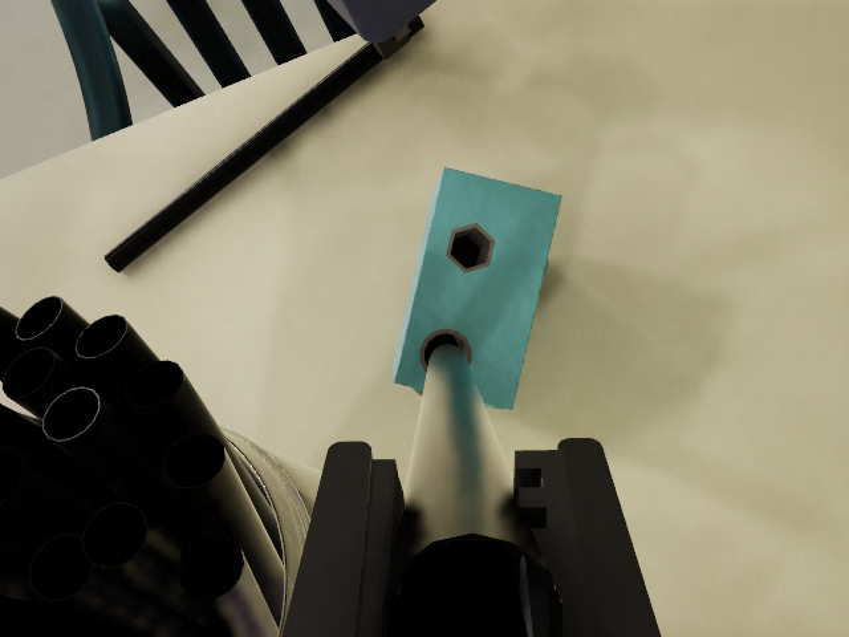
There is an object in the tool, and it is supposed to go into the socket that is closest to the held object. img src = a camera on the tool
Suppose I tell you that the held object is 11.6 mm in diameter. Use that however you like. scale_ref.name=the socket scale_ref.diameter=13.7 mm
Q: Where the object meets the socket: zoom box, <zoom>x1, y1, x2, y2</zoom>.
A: <zoom>390, 280, 530, 420</zoom>
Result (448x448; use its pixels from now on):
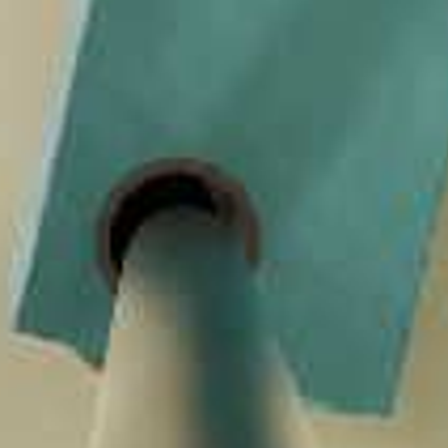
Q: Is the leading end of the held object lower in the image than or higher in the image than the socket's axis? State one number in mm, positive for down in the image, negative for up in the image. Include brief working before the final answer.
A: Leading end at [184, 265], socket at [177, 241]
Gap along the axis ≈ 3.2 mm
Pushed straight in, it lands at [181, 263]
Its miss has a component of 22.1 px down in the image
Scale that way ≈ 10.27 px/mm
Offset = 22.1 / 10.27 = 2.2 mm
So: 2.2
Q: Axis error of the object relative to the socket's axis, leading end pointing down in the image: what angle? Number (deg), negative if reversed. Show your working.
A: Leading end at [184, 265]
50 mm back along its center line: [189, 319]
If it were straight, that would be at [238, 309]
The difference has a component of 10.0 px down in the image
At about 13.02 px/mm, that's 10.0 / 13.02 = 0.8 mm
Its tail end leans asin(0.8 / 50) = 1° that way, so its leading end points up in the image
So: -1
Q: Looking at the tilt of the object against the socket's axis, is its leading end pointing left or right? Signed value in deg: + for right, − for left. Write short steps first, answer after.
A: Leading end at [184, 265]
50 mm back along its center line: [189, 319]
If it were straight, that would be at [238, 309]
The difference has a component of 49.3 px left
At about 12.86 px/mm, that's 49.3 / 12.86 = 3.8 mm
Its tail end leans asin(3.8 / 50) = 4° that way, so its leading end points right
So: 4
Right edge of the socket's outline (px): [247, 241]
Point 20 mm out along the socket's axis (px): [195, 254]
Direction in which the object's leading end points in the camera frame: [0.02, -0.03, 1.00]
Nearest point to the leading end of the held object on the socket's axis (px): [180, 243]
